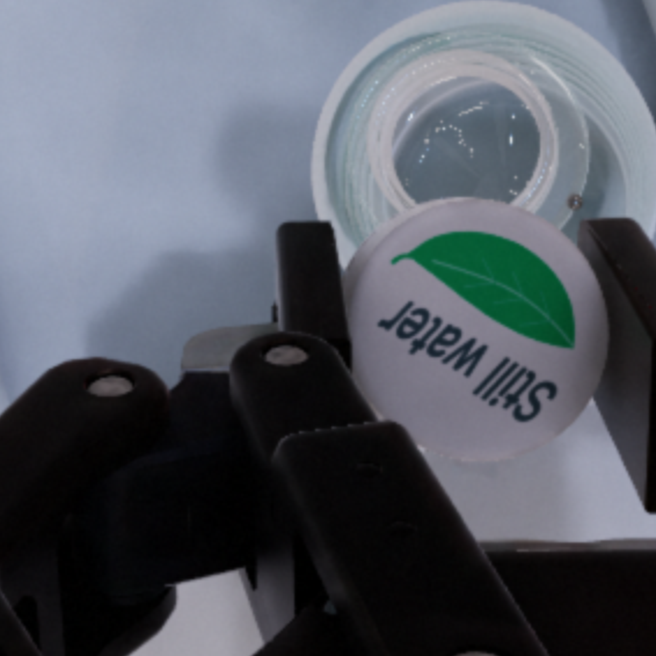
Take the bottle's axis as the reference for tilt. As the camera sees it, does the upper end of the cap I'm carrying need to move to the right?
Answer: No
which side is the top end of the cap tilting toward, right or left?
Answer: right
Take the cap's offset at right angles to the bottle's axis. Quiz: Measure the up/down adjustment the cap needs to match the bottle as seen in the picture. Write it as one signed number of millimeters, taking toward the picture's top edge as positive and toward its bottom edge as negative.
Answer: +24.5 mm
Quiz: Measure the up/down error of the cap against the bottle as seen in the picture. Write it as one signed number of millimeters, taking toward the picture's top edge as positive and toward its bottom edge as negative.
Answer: -24.5 mm
